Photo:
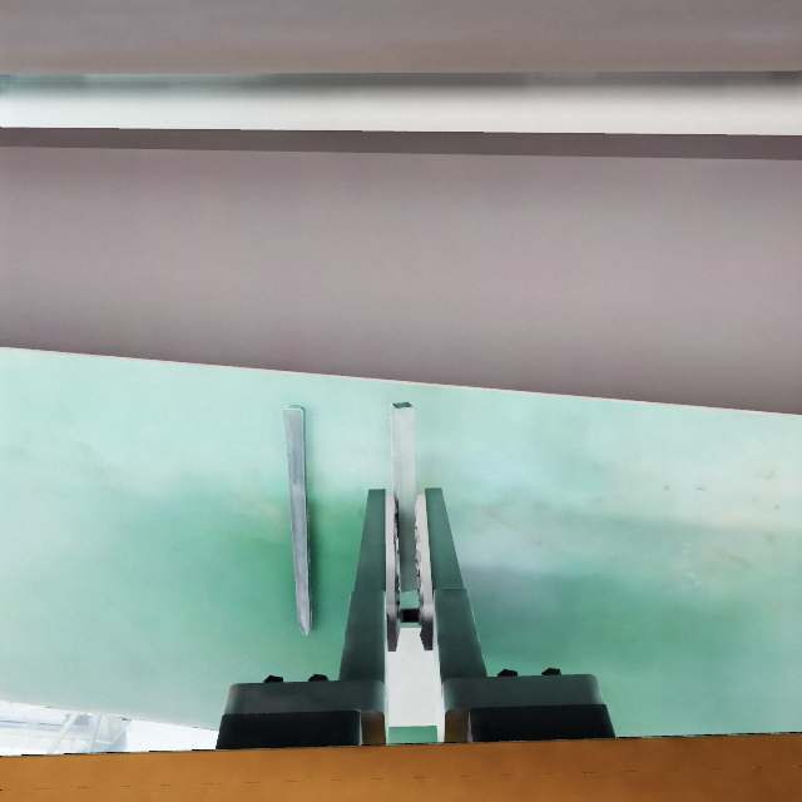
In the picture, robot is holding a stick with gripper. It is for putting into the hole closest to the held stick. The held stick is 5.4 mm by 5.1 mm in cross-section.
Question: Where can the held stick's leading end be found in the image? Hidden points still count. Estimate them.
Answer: (406, 586)
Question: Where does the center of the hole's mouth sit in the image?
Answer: (412, 615)
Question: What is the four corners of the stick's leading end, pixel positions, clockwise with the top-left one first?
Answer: (394, 583), (412, 580), (418, 590), (400, 593)
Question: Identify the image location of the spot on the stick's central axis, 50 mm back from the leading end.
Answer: (402, 412)
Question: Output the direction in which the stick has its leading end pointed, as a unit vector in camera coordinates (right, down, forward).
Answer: [0.02, 0.95, 0.30]
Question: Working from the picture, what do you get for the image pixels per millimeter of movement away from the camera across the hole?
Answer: 1.9
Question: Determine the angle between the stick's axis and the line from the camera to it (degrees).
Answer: 59 degrees
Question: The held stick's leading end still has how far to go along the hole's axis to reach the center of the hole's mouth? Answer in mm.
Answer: 8.9 mm
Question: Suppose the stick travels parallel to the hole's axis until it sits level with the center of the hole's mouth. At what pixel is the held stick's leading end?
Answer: (407, 616)
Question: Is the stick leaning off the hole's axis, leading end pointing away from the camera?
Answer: yes
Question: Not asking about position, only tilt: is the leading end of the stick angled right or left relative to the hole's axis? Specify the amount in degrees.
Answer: 0 degrees
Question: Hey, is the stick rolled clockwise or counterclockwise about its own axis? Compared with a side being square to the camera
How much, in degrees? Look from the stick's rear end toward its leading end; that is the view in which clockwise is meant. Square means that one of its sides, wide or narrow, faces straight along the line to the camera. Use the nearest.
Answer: Hard to tell from this view: somewhere between 13 degrees counterclockwise and 42 degrees counterclockwise. I'd look again from closer, or from another side.
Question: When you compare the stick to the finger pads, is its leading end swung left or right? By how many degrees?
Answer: 0 degrees
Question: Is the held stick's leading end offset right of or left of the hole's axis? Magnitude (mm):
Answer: left, 1.6 mm
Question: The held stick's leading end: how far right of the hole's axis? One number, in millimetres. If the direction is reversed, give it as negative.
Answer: -1.6
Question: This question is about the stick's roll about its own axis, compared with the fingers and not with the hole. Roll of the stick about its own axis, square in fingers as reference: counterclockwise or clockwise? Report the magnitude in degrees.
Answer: Hard to tell from this view: probably between 11 degrees counterclockwise and 39 degrees counterclockwise. A closer look or another angle would help.
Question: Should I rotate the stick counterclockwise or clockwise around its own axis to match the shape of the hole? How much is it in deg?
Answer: Can't tell exactly from this view: probably between 34 degrees clockwise and 6 degrees clockwise. I'd look again from closer, or from another side.
